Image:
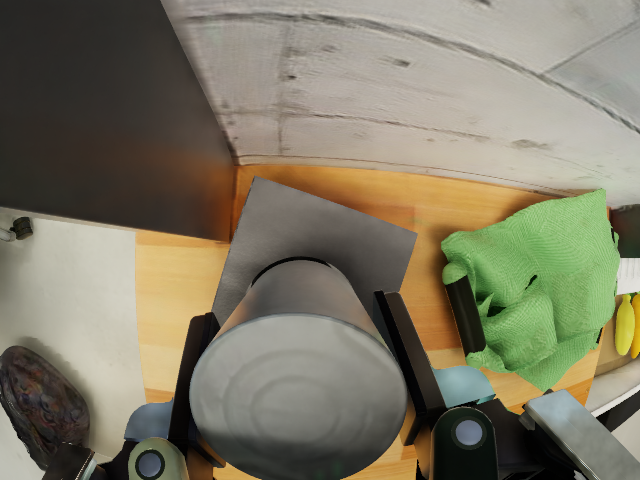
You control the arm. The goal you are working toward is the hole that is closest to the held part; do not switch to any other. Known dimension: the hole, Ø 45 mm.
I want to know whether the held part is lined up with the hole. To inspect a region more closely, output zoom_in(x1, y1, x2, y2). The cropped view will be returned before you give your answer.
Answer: zoom_in(140, 210, 390, 460)
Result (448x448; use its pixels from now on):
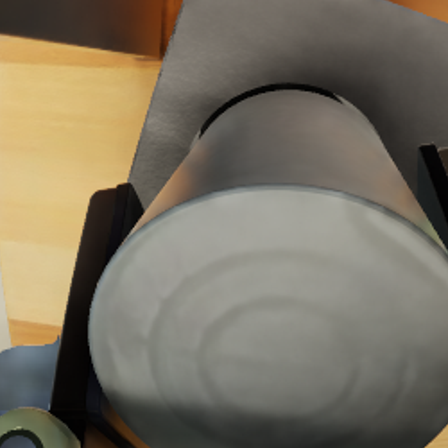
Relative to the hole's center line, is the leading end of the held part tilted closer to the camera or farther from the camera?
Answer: Closer
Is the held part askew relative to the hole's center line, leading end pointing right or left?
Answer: Right
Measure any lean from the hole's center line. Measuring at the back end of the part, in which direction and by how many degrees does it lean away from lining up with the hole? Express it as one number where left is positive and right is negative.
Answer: +6°
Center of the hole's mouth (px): [288, 187]
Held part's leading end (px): [290, 191]
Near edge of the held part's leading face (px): [264, 92]
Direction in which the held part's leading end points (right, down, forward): [-0.04, -0.08, 1.00]
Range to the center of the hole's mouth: 12.1 cm
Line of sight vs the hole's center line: 15°
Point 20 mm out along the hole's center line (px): [295, 216]
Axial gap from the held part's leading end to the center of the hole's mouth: 4 mm
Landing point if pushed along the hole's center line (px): [288, 187]
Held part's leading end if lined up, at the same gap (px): [289, 192]
